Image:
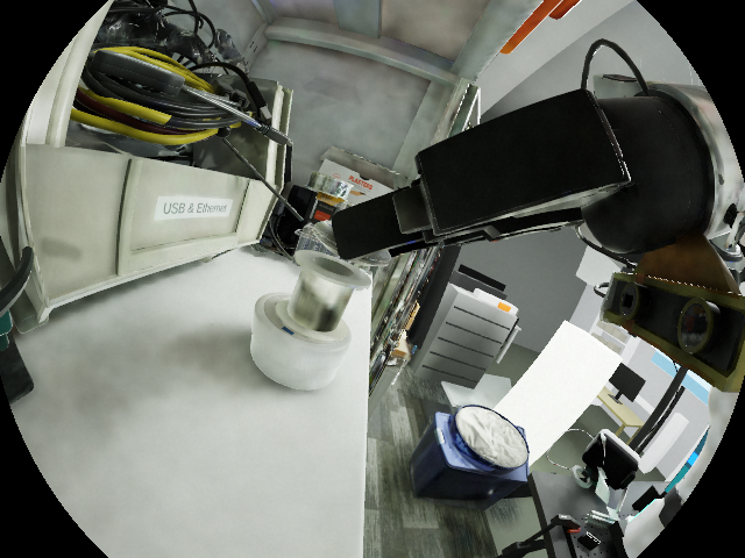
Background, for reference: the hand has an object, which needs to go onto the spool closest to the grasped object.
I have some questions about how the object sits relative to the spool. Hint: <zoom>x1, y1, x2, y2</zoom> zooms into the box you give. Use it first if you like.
<zoom>270, 200, 430, 360</zoom>
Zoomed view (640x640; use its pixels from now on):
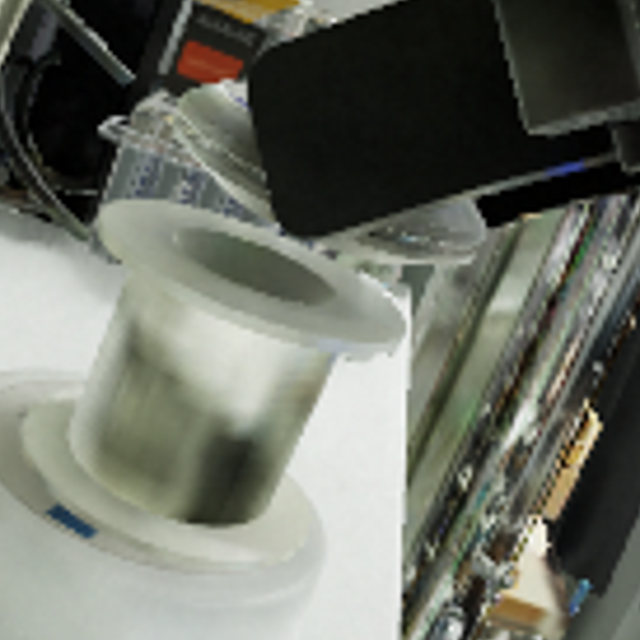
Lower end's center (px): (312, 214)
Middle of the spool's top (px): (253, 263)
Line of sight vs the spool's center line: 76°
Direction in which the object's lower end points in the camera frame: [-0.43, 0.86, 0.27]
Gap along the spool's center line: 7.7 mm
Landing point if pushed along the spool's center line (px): (291, 267)

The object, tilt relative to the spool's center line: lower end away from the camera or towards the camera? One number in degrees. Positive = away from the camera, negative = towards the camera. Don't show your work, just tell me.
3

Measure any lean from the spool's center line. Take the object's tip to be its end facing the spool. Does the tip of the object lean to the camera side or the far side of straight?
It leans to the far side, by 3°.

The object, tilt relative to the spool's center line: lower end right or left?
Left

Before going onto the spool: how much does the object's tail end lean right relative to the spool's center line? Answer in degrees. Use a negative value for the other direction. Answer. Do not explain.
3

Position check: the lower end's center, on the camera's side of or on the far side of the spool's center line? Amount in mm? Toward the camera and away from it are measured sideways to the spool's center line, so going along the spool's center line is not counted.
Hard to tell from this view: probably between 2.0 mm to the camera's side and 9.0 mm to the far side. A closer look or another angle would help.
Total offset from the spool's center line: 7.1 mm
